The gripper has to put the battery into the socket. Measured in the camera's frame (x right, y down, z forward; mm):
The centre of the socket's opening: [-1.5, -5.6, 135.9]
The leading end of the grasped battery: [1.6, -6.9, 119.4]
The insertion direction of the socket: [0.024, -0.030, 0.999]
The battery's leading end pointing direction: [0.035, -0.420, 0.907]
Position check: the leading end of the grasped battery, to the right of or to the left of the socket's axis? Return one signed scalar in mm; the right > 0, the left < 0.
4
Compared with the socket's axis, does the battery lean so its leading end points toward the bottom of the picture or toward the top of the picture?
Up
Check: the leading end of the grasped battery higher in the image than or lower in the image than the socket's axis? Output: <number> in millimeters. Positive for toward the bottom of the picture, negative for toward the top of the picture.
-2
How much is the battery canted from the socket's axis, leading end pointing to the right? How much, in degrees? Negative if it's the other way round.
0.7
